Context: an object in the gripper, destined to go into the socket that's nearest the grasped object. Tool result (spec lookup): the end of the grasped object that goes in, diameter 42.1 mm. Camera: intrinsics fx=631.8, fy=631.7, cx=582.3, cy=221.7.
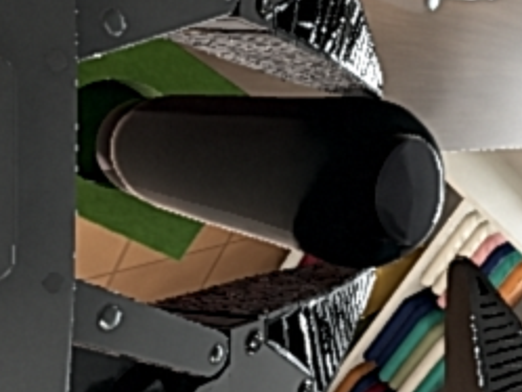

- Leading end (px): (152, 147)
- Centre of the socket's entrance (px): (124, 135)
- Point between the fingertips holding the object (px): (368, 179)
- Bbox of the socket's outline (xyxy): [53, 78, 186, 189]
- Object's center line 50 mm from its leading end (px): (232, 161)
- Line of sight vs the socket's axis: 14 degrees
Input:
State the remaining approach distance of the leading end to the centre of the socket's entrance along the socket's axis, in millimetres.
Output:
Hard to tell from nearly end-on: about 7 to 39 mm. A look from the side would settle it.
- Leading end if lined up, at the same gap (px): (142, 138)
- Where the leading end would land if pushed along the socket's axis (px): (133, 143)
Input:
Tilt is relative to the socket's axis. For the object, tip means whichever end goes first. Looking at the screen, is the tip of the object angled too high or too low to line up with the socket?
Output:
Too high
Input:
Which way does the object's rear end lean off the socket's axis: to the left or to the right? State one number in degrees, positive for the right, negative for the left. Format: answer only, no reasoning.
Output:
11
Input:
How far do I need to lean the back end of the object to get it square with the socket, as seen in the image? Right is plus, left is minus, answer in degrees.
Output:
-11°
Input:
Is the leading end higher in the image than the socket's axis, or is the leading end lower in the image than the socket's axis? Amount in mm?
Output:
Lower, 3.5 mm
